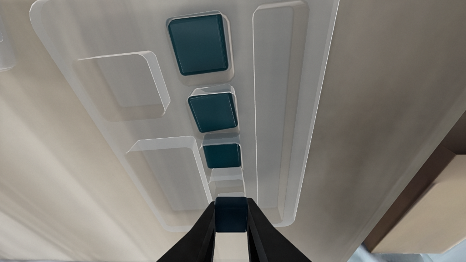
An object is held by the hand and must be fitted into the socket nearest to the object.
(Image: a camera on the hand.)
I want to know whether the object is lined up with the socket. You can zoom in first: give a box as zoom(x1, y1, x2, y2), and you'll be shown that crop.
zoom(170, 150, 270, 250)
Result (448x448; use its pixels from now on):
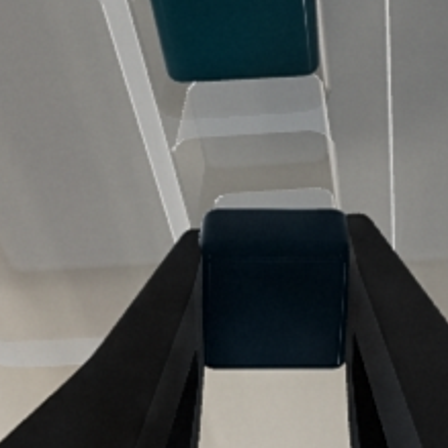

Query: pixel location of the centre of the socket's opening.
(259, 189)

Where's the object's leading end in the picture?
(274, 261)

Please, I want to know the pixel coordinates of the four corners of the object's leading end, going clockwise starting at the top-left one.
(203, 201), (347, 202), (341, 318), (204, 318)

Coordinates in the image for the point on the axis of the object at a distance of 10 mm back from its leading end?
(275, 316)

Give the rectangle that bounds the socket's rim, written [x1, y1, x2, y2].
[168, 130, 341, 240]

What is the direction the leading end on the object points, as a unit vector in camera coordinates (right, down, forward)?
[-0.02, -0.28, 0.96]

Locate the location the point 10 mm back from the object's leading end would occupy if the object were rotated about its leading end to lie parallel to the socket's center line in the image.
(273, 332)

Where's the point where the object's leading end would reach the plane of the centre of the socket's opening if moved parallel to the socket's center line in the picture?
(274, 226)

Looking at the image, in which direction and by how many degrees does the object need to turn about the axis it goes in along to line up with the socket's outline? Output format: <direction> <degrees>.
counterclockwise 7

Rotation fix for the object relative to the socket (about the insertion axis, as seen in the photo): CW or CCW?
CCW

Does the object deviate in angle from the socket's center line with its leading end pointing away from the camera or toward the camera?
Away

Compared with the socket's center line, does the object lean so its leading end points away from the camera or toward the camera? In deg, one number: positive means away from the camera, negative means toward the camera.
+18

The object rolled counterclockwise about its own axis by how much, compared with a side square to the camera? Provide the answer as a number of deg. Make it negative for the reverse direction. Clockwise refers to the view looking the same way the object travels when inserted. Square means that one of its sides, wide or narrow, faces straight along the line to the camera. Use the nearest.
-2

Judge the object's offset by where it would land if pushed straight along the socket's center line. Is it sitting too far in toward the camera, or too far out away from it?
Too far out away from it

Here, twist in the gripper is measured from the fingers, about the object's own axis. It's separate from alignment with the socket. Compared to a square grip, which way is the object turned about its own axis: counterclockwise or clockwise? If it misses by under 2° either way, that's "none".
none

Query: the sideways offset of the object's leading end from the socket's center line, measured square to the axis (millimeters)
9.2
